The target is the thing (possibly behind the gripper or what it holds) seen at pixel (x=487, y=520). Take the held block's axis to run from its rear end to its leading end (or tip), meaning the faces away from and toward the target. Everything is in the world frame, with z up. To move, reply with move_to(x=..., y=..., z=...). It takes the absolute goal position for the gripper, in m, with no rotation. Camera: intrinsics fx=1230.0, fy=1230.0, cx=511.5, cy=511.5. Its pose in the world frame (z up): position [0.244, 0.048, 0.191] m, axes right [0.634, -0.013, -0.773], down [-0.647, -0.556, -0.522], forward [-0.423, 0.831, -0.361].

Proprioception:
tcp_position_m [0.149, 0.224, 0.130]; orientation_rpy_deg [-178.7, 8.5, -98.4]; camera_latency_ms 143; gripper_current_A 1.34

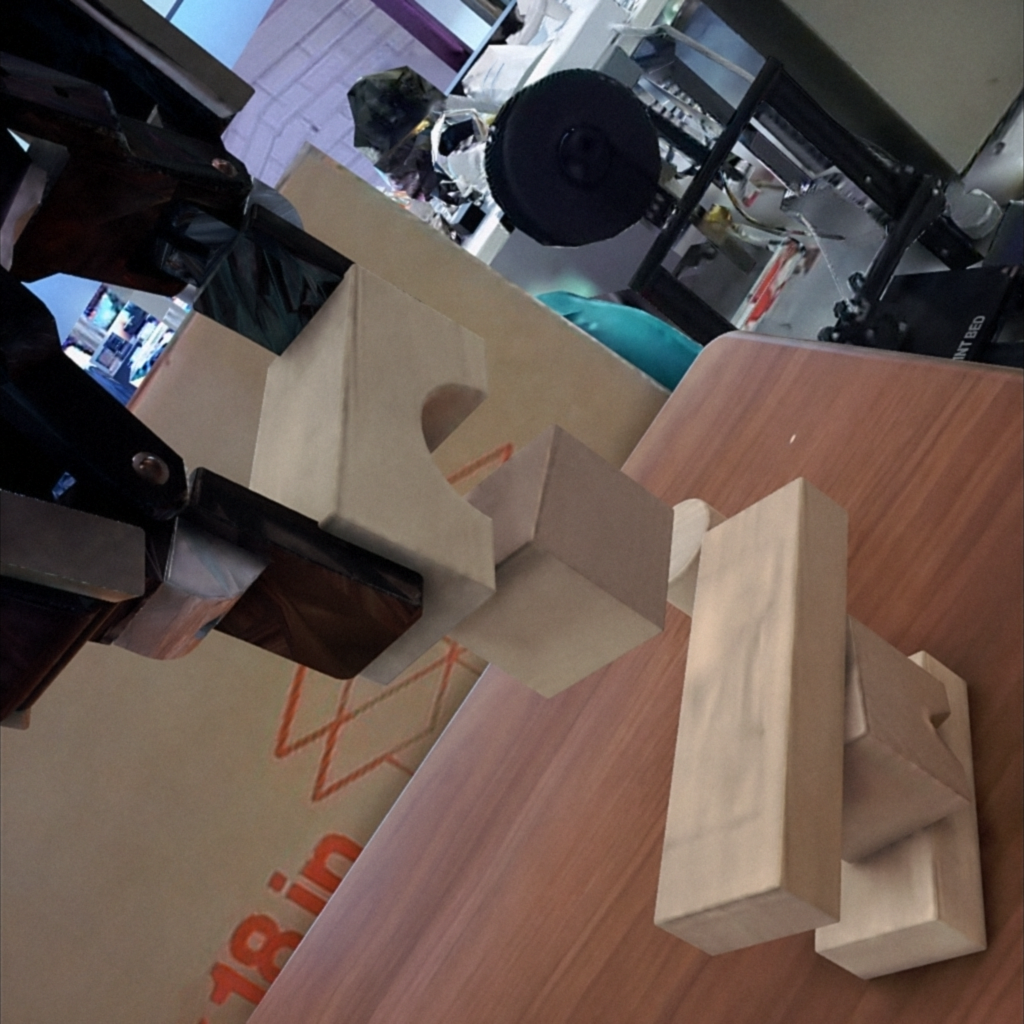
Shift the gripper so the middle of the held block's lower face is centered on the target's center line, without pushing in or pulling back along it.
move_to(x=0.152, y=0.223, z=0.130)
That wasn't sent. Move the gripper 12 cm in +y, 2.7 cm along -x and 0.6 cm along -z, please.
move_to(x=0.122, y=0.344, z=0.124)
